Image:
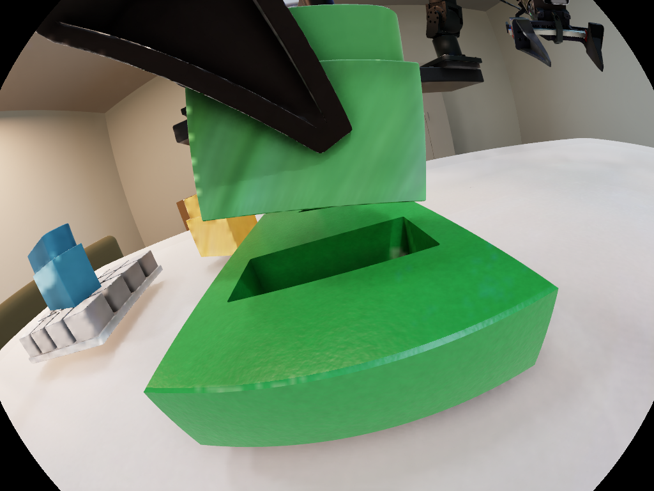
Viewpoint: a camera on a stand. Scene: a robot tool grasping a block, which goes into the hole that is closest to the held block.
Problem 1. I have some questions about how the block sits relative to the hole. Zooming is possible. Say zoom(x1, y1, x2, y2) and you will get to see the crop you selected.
zoom(90, 30, 480, 420)
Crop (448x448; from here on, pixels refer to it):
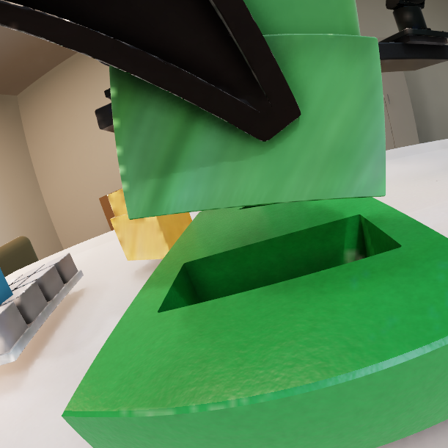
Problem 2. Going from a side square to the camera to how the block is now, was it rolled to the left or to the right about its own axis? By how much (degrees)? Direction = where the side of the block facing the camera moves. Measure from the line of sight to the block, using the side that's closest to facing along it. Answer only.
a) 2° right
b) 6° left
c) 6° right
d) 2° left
d
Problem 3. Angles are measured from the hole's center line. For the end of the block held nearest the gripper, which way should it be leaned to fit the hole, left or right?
left
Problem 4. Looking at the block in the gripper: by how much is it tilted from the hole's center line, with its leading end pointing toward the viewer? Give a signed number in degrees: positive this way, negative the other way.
-1
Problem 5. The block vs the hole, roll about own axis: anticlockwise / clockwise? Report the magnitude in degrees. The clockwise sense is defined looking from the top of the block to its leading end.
Clockwise, 1°
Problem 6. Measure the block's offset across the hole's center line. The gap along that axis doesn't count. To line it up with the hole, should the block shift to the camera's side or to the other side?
the camera's side
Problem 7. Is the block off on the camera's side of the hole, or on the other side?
the other side
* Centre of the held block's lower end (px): (255, 193)
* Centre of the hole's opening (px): (273, 256)
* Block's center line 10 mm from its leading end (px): (252, 157)
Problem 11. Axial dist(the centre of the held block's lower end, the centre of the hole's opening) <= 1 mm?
No
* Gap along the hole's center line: 1.80 cm
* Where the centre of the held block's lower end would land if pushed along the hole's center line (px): (273, 252)
